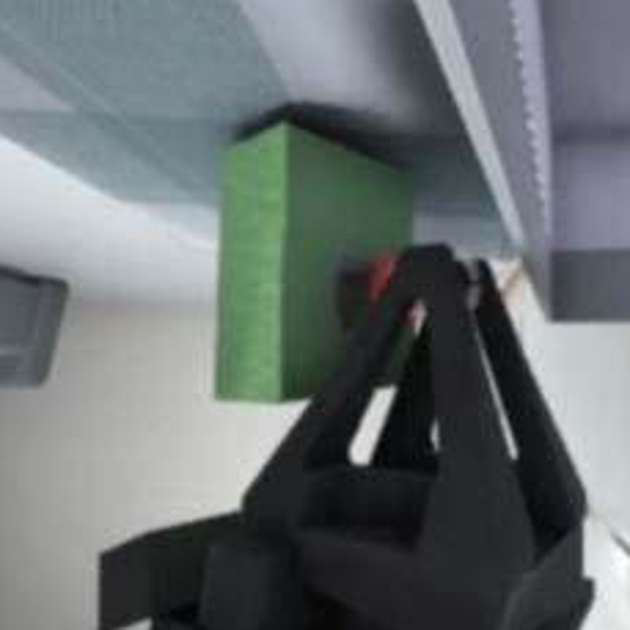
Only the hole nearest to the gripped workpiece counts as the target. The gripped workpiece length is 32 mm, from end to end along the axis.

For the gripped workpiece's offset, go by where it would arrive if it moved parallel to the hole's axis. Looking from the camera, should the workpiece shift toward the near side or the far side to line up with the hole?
Far side
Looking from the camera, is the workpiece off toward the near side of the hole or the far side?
Near side
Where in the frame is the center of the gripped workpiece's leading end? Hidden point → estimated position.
(392, 292)
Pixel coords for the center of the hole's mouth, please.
(364, 295)
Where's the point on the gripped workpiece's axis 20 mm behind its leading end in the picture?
(443, 285)
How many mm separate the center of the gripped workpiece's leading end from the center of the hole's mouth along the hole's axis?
19.6 mm
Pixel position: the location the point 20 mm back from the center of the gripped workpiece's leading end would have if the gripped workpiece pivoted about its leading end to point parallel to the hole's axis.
(443, 286)
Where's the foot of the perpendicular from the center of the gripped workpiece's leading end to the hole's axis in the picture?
(406, 290)
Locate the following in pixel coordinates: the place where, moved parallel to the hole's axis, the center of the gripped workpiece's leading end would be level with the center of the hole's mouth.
(350, 297)
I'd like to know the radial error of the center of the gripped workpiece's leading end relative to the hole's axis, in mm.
6.2 mm
